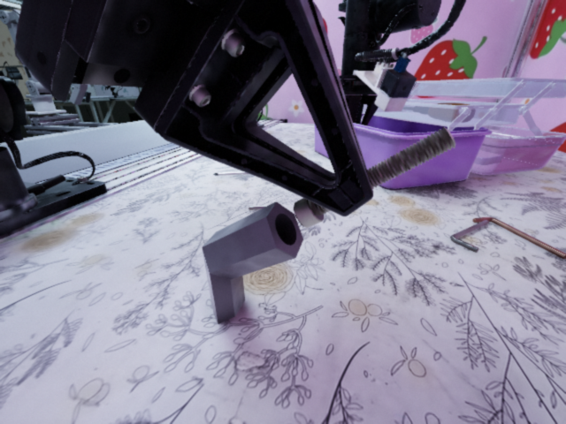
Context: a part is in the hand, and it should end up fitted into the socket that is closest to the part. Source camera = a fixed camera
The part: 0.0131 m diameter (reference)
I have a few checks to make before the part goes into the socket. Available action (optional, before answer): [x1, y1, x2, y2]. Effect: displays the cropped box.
[250, 120, 450, 320]
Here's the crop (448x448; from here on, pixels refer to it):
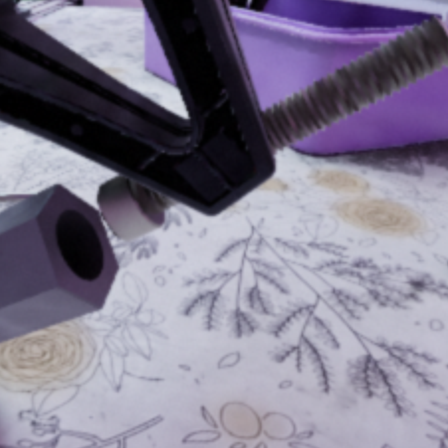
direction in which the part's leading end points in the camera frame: [-0.77, 0.43, 0.47]
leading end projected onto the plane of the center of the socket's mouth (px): (83, 227)
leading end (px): (114, 213)
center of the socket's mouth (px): (80, 244)
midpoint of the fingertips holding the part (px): (240, 181)
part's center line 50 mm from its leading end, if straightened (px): (373, 101)

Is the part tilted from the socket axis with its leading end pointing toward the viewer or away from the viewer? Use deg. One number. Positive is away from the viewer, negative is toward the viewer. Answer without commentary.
-3.8

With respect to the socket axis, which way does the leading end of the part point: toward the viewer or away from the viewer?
toward

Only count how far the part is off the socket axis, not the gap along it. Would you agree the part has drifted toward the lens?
No

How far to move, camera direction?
4 mm toward the camera.
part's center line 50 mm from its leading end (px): (363, 81)
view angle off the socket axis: 57.1°
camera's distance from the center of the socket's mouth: 11.6 cm
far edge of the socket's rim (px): (98, 236)
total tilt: 5.6°
